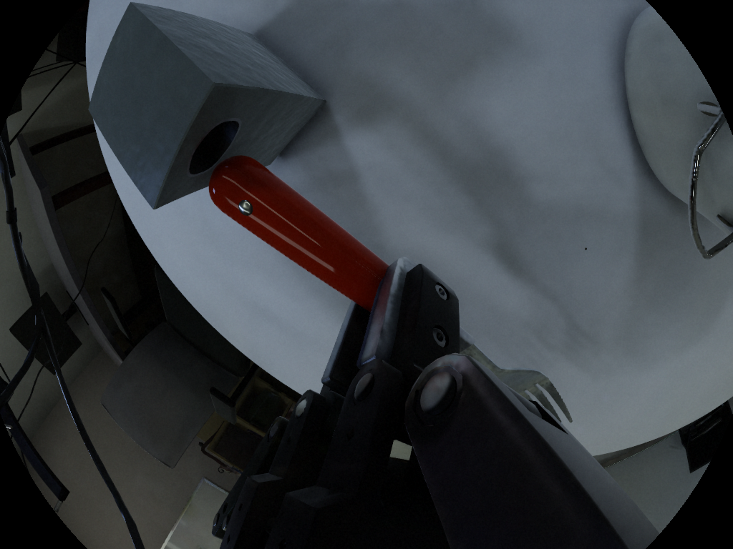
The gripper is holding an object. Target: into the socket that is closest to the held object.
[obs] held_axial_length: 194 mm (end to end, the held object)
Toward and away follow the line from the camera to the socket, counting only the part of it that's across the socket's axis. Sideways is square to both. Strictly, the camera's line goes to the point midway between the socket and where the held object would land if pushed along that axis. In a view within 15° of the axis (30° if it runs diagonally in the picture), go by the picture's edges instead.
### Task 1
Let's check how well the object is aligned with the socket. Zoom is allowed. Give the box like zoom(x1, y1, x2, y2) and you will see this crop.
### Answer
zoom(80, 60, 350, 330)
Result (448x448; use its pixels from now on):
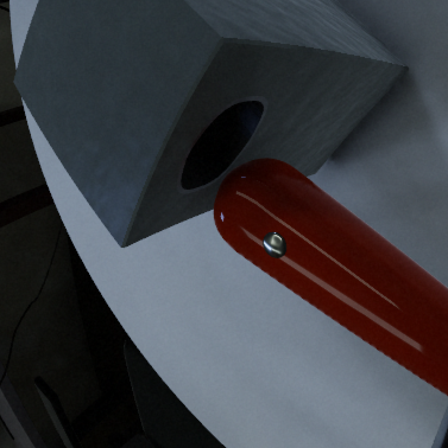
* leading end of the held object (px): x=226, y=182
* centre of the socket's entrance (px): x=221, y=146
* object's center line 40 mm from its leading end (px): x=399, y=307
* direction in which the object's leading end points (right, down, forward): [-0.78, -0.57, -0.26]
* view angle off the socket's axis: 63°
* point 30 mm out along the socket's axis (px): x=333, y=269
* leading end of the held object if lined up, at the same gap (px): x=231, y=157
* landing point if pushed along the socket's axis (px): x=216, y=171
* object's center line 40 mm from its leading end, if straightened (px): x=372, y=339

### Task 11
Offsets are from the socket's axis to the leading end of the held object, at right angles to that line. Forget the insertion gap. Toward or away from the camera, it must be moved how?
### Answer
Toward the camera

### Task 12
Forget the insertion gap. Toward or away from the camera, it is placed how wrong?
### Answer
Too far away from the camera

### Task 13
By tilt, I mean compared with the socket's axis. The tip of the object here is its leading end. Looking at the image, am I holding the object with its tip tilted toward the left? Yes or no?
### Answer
Yes
